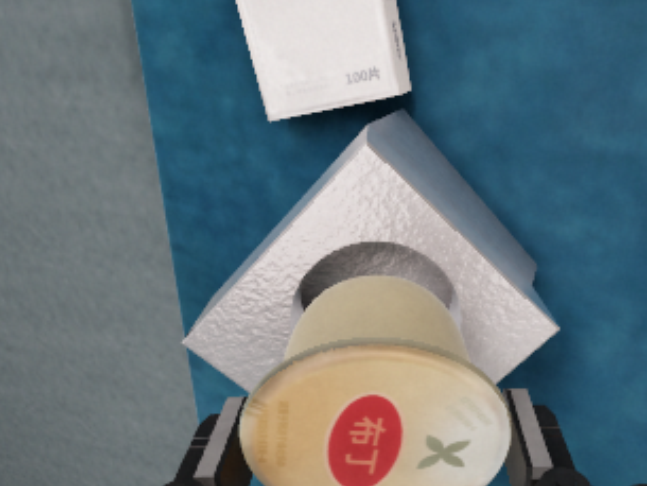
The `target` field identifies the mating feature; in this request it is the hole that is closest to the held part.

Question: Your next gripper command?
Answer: Tilt the held part's back end 14 degrees toward the camera, pivoting on its leading end. Then push it straight in.
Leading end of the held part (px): [377, 336]
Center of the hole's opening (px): [376, 323]
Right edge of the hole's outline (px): [461, 324]
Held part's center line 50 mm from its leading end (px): [376, 447]
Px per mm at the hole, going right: 2.7
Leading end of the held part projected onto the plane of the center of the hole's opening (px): [377, 324]
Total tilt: 14 degrees
